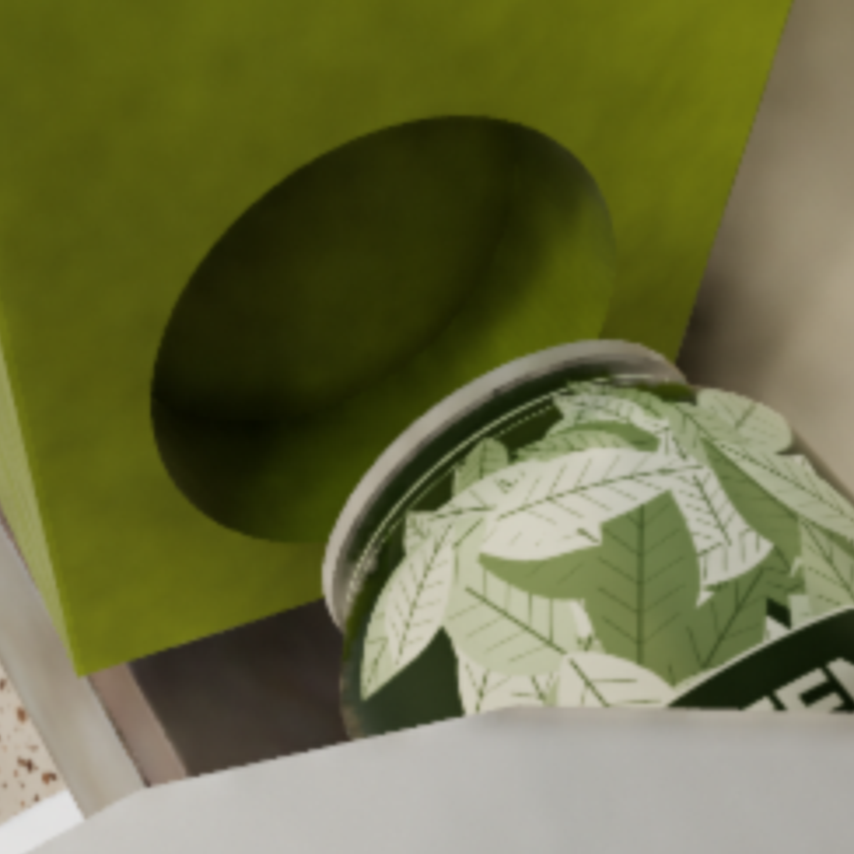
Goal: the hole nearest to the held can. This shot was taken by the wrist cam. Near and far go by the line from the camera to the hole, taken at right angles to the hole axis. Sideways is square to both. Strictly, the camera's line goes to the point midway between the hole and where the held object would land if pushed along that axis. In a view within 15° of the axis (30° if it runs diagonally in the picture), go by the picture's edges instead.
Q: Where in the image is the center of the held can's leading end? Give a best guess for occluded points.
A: (510, 507)

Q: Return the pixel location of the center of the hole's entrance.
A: (398, 359)

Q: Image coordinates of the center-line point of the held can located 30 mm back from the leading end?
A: (633, 680)

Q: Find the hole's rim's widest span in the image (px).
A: 518 px

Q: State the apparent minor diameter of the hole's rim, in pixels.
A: 360 px

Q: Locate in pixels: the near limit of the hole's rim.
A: (274, 185)

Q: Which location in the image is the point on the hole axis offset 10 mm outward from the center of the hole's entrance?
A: (431, 406)

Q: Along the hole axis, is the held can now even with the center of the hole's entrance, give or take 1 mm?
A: No

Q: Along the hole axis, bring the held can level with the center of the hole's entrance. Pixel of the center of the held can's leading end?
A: (414, 372)

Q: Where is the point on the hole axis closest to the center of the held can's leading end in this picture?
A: (494, 495)

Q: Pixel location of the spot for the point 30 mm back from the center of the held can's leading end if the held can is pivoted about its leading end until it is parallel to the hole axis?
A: (632, 678)

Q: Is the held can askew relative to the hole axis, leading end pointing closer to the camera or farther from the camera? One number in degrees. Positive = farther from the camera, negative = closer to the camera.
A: -1

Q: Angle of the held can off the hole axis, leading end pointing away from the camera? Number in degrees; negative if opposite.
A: -1

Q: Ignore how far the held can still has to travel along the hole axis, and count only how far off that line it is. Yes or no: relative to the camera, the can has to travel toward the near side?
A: Yes

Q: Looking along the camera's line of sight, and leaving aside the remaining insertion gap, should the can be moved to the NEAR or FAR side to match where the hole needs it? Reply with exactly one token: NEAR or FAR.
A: NEAR
